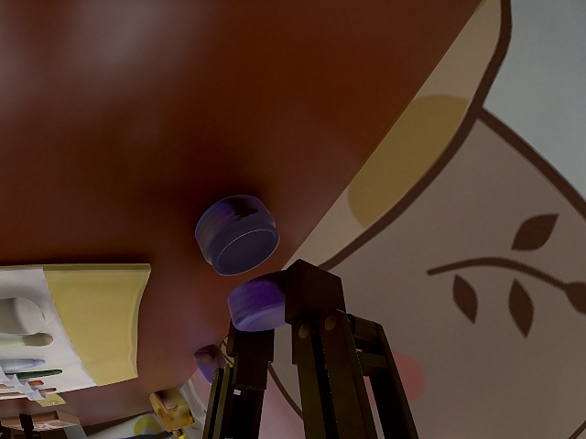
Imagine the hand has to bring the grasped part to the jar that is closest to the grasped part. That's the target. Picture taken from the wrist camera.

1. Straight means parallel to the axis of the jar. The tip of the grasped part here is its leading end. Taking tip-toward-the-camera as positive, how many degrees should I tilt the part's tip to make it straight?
2 degrees
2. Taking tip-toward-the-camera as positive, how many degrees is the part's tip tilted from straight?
-2 degrees
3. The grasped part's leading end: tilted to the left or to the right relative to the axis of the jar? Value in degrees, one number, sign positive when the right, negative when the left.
14
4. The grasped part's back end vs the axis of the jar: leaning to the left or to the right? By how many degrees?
Left, 14°
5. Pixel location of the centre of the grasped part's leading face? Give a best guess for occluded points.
[272, 291]
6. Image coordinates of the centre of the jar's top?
[247, 253]
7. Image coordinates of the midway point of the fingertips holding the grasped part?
[279, 302]
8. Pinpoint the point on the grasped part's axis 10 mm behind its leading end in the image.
[280, 315]
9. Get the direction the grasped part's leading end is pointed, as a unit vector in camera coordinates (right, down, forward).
[-0.31, -0.77, 0.55]
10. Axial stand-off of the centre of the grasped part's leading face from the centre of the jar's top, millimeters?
20 mm
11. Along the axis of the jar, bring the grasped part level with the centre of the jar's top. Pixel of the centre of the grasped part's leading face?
[248, 252]
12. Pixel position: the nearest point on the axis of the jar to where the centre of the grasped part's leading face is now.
[271, 292]
